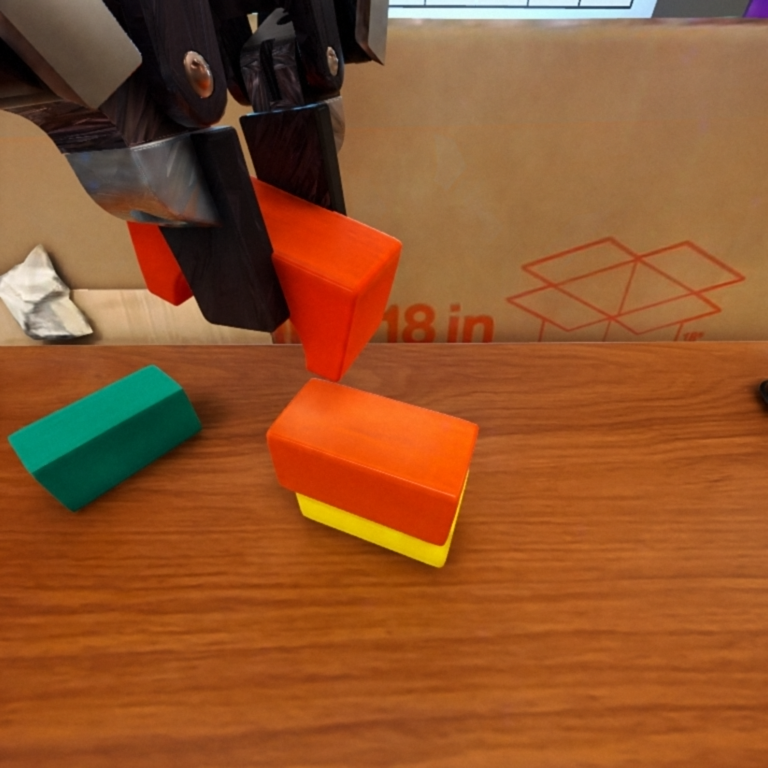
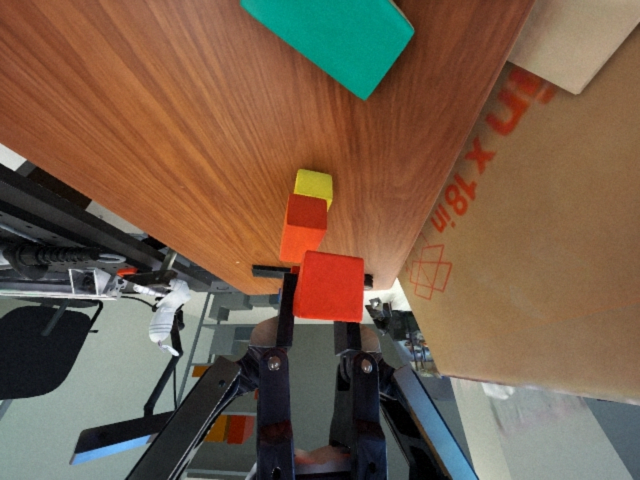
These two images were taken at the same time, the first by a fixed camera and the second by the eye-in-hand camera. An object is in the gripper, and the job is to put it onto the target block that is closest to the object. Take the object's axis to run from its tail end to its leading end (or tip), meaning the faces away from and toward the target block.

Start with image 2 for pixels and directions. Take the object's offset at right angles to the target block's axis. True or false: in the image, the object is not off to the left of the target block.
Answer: True
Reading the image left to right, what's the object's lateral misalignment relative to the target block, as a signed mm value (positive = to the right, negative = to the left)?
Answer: +14.5 mm
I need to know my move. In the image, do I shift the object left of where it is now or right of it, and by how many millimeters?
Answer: Left of it, 14.5 mm
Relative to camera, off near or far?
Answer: Near
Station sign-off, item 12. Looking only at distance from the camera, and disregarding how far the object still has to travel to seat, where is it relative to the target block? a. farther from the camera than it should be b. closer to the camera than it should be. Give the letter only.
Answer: b
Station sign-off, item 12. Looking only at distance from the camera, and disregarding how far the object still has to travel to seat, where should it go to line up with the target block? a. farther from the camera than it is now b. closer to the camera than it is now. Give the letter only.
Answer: a
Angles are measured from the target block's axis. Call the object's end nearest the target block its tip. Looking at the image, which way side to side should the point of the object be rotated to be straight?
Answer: Left
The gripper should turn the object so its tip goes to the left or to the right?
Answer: So the tip goes to the left.
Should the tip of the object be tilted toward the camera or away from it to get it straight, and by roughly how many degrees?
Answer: Away from the camera, 14°
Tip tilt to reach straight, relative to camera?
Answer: 14° away from the camera.
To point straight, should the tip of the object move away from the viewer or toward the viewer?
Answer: away
